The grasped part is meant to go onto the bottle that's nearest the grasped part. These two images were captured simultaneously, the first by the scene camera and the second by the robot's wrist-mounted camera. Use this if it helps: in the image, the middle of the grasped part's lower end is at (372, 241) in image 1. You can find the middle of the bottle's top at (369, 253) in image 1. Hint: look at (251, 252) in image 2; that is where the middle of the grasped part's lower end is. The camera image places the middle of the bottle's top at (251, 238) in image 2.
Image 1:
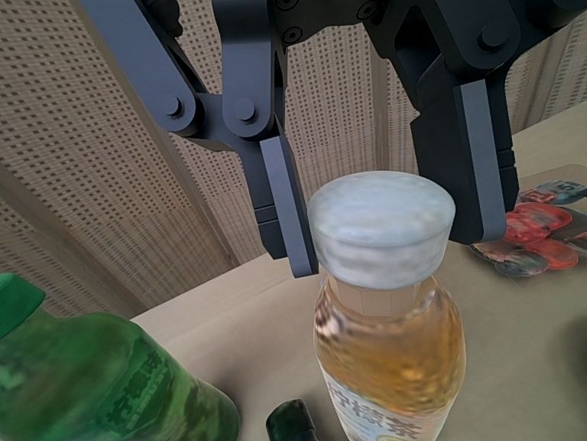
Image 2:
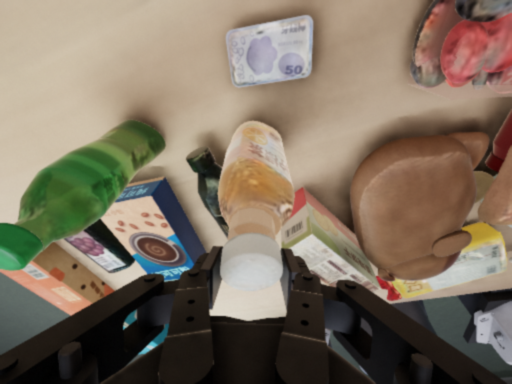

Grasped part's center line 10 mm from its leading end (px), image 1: (372, 216)
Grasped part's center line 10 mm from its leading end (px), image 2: (251, 265)
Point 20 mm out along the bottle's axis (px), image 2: (249, 263)
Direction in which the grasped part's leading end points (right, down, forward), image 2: [-0.04, -0.59, 0.81]
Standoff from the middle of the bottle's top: 8.7 mm
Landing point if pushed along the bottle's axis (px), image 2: (251, 242)
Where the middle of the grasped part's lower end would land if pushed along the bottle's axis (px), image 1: (373, 260)
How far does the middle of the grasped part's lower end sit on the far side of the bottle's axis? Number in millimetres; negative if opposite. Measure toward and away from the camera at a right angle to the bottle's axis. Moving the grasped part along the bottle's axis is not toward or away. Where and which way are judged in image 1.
-3.3
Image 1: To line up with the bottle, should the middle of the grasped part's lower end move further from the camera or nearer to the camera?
Further
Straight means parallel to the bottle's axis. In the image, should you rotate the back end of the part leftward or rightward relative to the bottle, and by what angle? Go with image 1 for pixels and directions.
Leftward, 5°
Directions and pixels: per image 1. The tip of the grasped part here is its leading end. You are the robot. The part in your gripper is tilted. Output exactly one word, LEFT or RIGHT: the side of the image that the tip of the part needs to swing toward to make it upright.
RIGHT
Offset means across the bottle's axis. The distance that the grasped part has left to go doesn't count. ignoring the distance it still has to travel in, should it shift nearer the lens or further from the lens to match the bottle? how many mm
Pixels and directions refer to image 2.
nearer the lens, 3.5 mm
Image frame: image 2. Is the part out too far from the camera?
Yes
